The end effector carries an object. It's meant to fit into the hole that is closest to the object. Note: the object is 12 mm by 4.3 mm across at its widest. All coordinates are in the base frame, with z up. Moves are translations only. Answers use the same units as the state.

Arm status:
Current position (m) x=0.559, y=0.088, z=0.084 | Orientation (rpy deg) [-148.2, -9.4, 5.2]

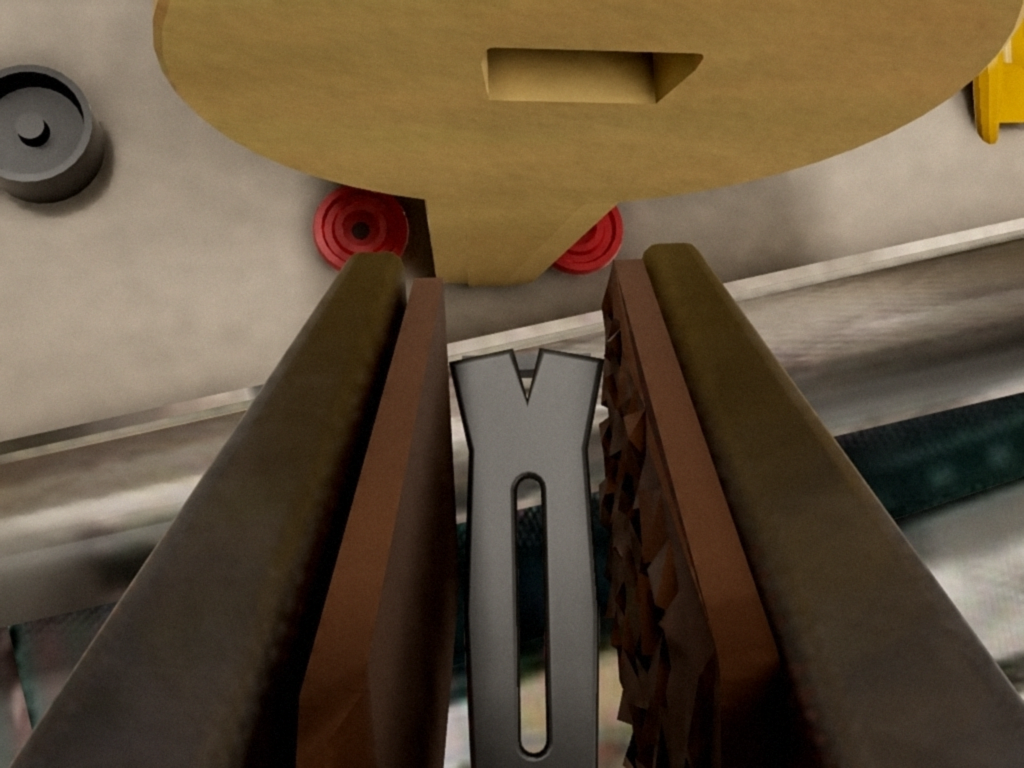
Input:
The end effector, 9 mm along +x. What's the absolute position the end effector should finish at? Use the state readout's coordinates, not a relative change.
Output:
x=0.568, y=0.088, z=0.084
